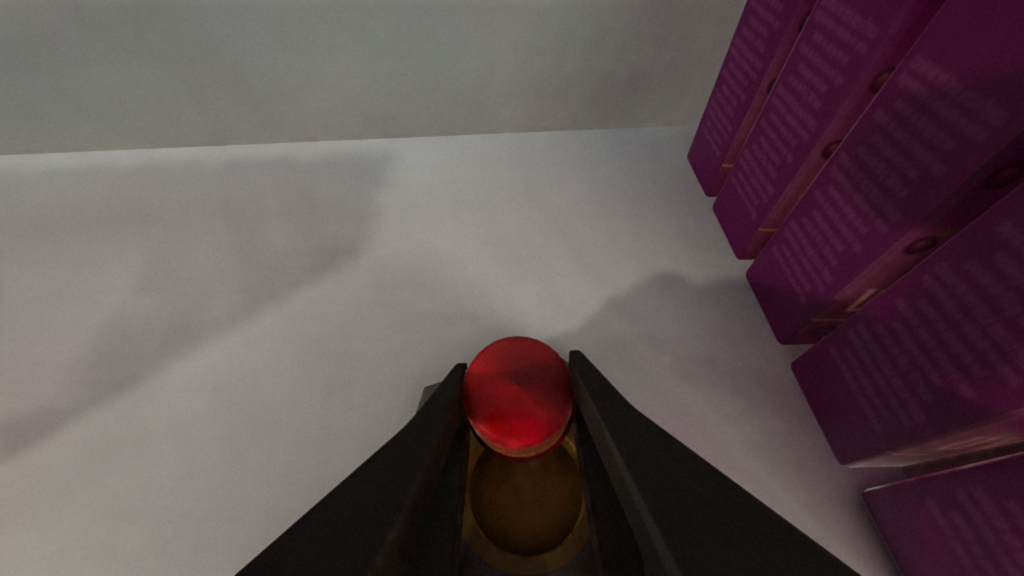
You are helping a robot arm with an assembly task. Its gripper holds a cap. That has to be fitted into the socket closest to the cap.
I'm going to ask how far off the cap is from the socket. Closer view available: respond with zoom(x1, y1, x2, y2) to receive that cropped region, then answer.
zoom(320, 156, 740, 576)
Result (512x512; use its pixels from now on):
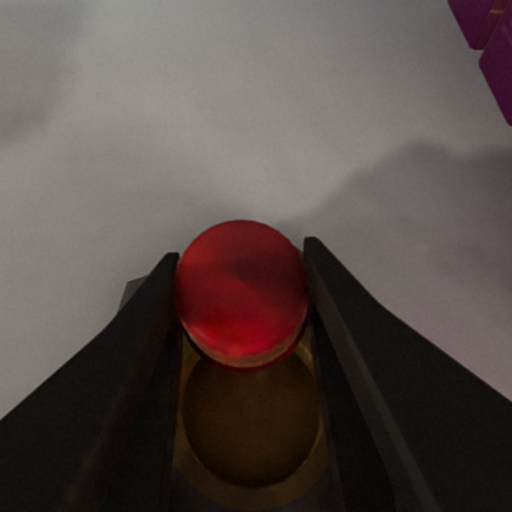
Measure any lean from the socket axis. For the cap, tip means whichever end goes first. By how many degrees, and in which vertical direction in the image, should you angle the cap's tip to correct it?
7° down
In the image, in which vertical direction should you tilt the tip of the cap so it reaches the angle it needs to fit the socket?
Down
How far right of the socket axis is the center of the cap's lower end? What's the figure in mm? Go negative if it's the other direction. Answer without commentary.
-1
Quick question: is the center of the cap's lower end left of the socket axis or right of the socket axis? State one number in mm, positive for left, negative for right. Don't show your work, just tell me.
1
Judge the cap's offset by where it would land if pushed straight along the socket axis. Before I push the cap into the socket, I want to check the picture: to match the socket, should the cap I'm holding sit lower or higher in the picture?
lower
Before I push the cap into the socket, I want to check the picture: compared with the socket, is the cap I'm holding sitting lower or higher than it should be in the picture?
higher
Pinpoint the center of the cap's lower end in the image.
[243, 303]
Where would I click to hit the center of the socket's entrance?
[250, 395]
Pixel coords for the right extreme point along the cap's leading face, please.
[308, 302]
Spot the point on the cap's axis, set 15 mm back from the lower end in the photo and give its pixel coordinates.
[242, 288]
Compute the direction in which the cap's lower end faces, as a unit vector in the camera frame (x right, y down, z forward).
[0.04, 0.49, 0.87]
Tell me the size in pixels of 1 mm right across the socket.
4.2
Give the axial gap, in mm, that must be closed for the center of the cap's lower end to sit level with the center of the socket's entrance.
Can't tell exactly when looking along the axis: about 1 to 14 mm. A look from the side would help.
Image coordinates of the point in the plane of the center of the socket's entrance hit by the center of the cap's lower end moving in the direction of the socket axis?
[244, 312]
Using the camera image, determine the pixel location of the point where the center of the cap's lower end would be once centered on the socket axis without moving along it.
[250, 390]
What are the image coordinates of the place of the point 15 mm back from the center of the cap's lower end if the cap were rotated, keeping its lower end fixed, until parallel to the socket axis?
[242, 280]
